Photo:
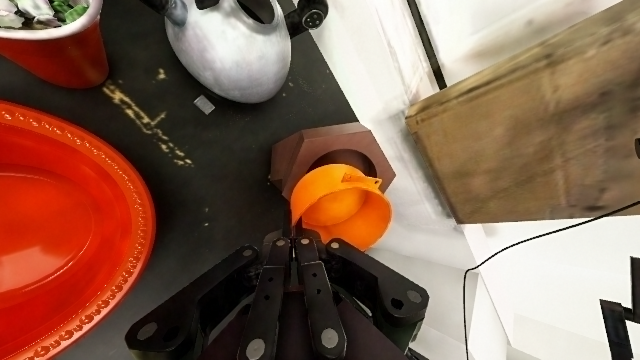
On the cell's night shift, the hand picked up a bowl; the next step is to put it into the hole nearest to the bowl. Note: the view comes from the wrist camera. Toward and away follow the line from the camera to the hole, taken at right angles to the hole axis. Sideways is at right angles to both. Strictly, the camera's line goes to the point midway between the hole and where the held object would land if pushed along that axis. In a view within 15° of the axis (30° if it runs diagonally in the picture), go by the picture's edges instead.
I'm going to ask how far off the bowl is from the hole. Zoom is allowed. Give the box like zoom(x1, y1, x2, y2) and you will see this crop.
zoom(250, 80, 470, 300)
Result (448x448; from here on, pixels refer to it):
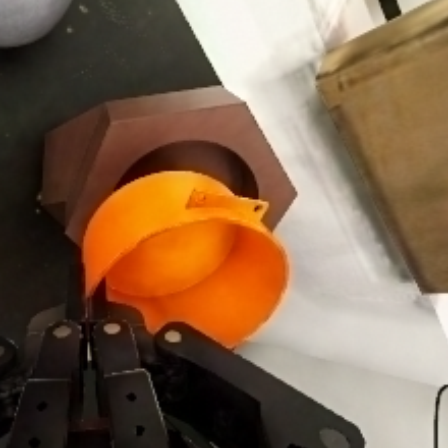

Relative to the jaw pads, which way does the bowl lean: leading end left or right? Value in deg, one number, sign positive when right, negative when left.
-4

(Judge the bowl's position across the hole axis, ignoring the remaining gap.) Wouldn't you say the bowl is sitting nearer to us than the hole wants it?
Yes

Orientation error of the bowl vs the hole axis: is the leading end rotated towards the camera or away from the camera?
Towards
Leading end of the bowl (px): (163, 238)
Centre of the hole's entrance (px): (184, 213)
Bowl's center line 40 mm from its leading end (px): (188, 299)
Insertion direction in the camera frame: [-0.15, -0.48, 0.86]
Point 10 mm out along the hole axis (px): (189, 223)
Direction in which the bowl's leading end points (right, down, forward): [-0.21, -0.55, 0.81]
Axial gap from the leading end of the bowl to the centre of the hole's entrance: 26.6 mm
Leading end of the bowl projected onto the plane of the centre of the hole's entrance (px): (153, 211)
